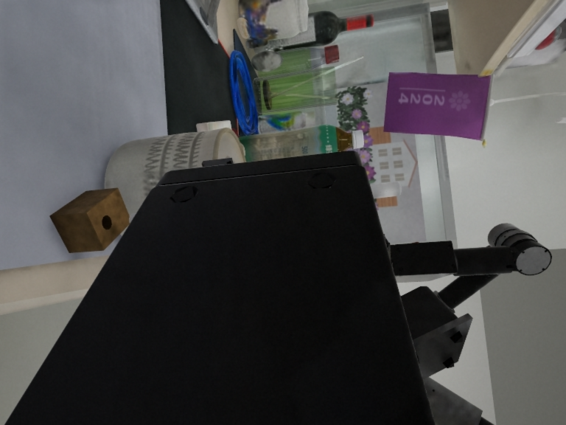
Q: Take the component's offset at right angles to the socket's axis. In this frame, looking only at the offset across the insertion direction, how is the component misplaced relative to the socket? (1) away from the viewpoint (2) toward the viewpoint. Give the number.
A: 1

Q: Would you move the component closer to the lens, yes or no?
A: Yes

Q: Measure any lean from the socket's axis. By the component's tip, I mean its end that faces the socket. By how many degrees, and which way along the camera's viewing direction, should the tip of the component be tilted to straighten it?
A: 3° away from the camera

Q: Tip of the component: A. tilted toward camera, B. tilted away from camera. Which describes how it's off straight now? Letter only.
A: A

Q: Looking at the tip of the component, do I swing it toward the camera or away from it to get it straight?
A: Away

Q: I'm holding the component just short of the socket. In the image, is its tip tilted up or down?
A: Down

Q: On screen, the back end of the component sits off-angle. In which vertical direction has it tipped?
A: Up

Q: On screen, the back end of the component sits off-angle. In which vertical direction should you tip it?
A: Down
